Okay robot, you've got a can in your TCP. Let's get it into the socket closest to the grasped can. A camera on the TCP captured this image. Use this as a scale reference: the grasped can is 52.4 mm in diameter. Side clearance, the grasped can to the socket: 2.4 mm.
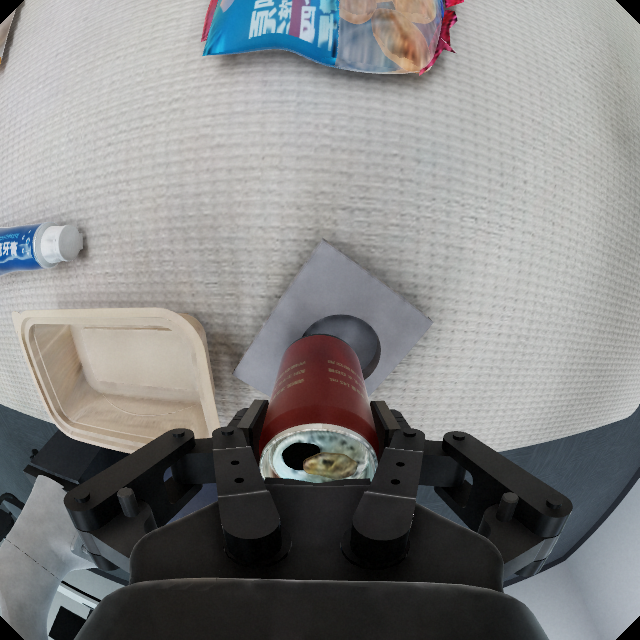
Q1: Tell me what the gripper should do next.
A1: Shift the can 14.1 mm right and 3.9 mm towards the camera. Then push it straight in.
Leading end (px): [319, 370]
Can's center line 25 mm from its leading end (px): [319, 391]
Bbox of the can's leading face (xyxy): [279, 333, 359, 403]
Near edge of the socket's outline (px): [337, 314]
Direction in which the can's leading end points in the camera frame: [0.01, -0.33, 0.94]
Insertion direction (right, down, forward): [-0.01, -0.36, 0.93]
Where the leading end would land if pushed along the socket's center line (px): [319, 360]
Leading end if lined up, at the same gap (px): [341, 363]
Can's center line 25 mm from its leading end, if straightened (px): [320, 392]
